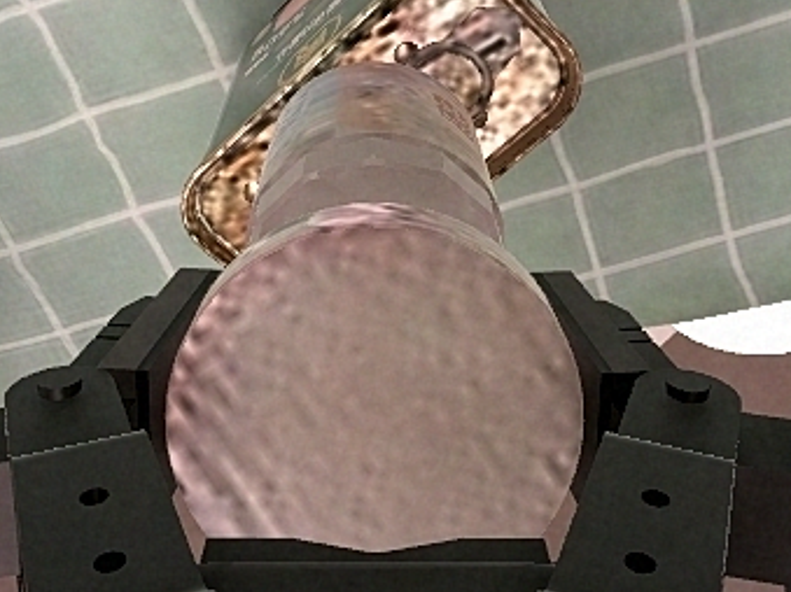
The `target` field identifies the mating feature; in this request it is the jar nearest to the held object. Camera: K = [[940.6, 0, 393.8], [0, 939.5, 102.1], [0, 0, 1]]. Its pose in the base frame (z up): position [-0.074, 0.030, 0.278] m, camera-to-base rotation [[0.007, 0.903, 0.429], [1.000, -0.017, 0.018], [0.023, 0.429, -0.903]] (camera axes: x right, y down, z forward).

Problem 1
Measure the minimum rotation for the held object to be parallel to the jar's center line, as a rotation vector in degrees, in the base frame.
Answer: [0, 16, 0]
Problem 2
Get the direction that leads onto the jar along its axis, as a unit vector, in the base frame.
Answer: [0.00, 0.00, -1.00]
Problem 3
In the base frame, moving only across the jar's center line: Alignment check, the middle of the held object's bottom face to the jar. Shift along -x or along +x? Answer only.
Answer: +x
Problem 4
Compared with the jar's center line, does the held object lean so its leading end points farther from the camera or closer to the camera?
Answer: farther
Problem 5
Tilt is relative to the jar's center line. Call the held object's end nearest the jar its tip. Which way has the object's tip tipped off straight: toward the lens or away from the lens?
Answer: Away from the lens, by 16°.
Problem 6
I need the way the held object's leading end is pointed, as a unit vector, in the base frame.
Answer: [0.28, 0.00, -0.96]
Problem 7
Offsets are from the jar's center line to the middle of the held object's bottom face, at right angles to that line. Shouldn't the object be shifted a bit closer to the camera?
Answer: No
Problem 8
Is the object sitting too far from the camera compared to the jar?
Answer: No
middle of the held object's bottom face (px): [375, 389]
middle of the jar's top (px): [375, 273]
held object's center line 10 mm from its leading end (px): [375, 425]
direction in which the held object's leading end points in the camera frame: [-0.02, -0.16, 0.99]
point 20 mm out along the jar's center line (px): [376, 345]
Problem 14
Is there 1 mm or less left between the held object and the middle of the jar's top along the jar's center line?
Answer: no
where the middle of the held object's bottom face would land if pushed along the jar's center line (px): [374, 229]
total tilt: 16 deg
